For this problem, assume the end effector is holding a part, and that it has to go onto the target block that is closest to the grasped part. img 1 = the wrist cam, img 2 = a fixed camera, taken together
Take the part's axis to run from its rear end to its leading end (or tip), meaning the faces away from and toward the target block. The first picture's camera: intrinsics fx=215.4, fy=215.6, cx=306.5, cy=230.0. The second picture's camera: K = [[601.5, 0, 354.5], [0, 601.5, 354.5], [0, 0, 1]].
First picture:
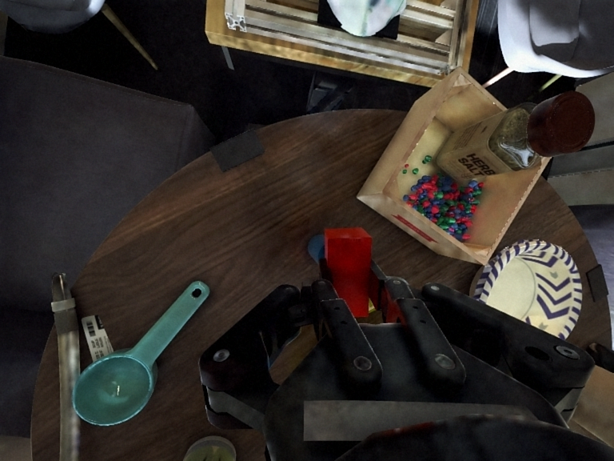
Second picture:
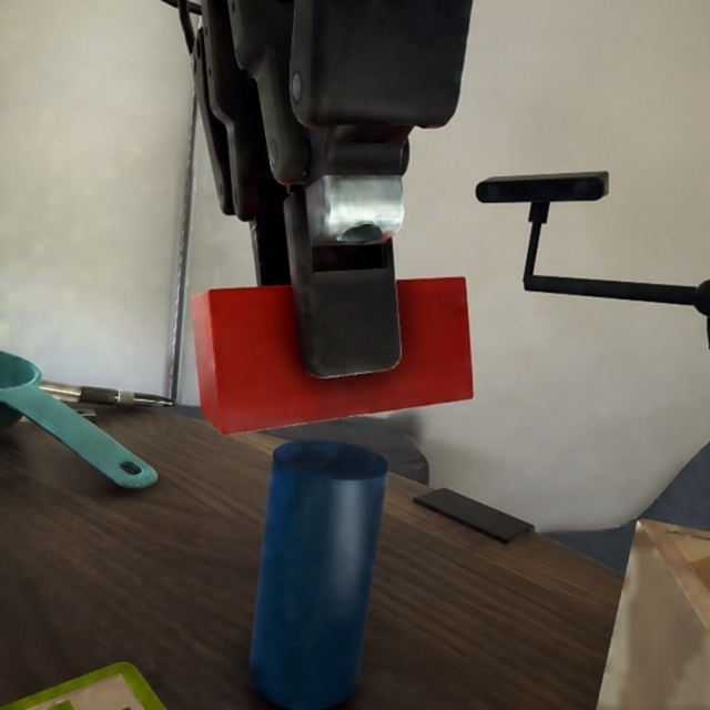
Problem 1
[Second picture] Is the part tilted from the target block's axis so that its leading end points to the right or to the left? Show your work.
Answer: Leading end at [335, 408]
10 mm back along its center line: [332, 367]
If it were straight, that would be at [340, 367]
The difference has a component of 8.1 px to the left
At about 4.16 px/mm, that's 8.1 / 4.16 = 1.9 mm
Its rear end leans asin(1.9 / 10) = 11° that way, so its leading end points to the right
=> right
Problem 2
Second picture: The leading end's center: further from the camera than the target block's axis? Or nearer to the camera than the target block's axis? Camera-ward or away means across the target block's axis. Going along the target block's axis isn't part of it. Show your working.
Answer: The second picture: leading end at [335, 408], target block at [331, 457]
The first picture: leading end at [342, 263], target block at [334, 257]
Let g be the gap along the axis, d the offset away from the second picture's camera, and s the offset to the right in the second picture
s ≈ -0.4 mm
In the second picture it looks 11.9 mm out along the axis: 0.95 g + 0.32 d = 11.9
In the first picture it looks 8.2 mm out along the axis: 0.34 g - 0.89 d - 0.3 s = 8.2
Solving: g = 13.8 mm, d = -3.8 mm
=> nearer
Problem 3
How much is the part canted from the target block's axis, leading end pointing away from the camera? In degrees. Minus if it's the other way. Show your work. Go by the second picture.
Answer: Leading end at [335, 408]
10 mm back along its center line: [332, 367]
If it were straight, that would be at [340, 367]
The difference has a component of 0.6 px further from the camera
At about 0.75 px/mm, that's 0.6 / 0.75 = 0.8 mm
Its rear end leans asin(0.8 / 10) = 5° that way, so its leading end points nearer to the camera
=> -5
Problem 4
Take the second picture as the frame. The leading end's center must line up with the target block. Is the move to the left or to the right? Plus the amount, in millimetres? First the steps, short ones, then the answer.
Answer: Leading end at [335, 408], target block at [331, 457]
Gap along the axis ≈ 13.8 mm
Pushed straight on, it lands at [329, 462]
Its miss has a component of 1.7 px to the left
Scale that way ≈ 4.01 px/mm
Offset = 1.7 / 4.01 = 0.4 mm
=> right, 0.4 mm
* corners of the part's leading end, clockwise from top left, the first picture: [324, 228], [361, 227], [359, 295], [325, 296]
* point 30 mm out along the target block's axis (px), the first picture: [345, 266]
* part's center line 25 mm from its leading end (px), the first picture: [348, 276]
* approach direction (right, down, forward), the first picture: [-0.15, -0.09, 0.99]
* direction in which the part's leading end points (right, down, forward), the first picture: [-0.01, -0.24, 0.97]
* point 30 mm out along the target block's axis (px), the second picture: [346, 340]
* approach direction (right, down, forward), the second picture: [-0.12, 0.98, 0.16]
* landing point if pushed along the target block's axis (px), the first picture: [337, 259]
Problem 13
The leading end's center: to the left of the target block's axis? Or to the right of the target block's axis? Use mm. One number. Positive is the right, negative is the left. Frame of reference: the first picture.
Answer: 3.5
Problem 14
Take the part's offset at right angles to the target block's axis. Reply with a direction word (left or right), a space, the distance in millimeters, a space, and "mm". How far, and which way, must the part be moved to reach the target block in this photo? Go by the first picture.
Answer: left 3.5 mm
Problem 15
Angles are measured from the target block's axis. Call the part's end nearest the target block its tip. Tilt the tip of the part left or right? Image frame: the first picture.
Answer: Left
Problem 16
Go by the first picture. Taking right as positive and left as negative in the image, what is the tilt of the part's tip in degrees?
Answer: 8°
